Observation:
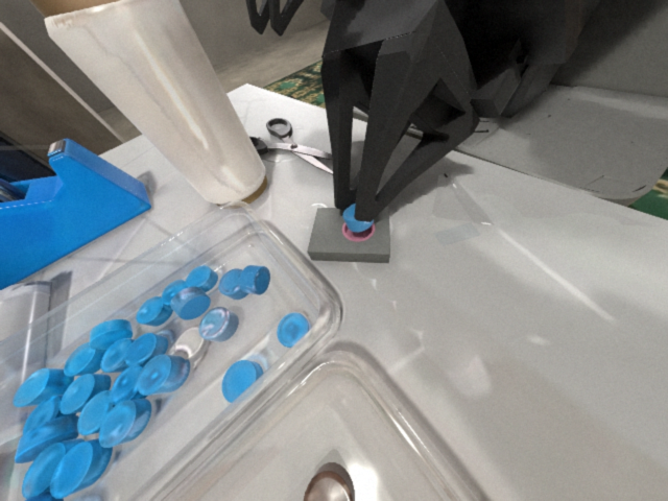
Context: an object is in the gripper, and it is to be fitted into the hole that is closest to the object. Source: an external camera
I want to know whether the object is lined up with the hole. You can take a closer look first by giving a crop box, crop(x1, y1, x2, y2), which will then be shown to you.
crop(310, 180, 420, 290)
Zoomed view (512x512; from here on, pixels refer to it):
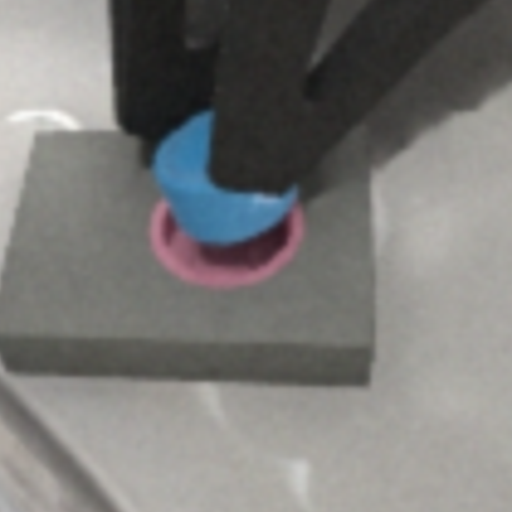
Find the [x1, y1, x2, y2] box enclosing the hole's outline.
[161, 177, 291, 277]
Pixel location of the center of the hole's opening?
(226, 225)
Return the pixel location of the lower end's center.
(236, 203)
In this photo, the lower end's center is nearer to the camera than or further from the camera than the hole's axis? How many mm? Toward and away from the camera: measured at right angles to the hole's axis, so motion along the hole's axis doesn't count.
1.8 mm further
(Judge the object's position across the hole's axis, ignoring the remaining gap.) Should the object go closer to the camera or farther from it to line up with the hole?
Closer
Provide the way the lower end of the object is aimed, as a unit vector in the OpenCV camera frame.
[0.36, 0.65, 0.67]
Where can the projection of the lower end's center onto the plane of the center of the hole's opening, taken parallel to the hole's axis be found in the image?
(237, 215)
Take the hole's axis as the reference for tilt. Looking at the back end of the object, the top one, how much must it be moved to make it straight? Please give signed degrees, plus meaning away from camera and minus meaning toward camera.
-11°
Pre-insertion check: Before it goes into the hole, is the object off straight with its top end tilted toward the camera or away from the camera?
Its top end is tilted 11° away from the camera.
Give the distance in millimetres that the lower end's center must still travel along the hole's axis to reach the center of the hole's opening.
2.9 mm
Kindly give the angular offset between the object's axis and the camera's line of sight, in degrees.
52
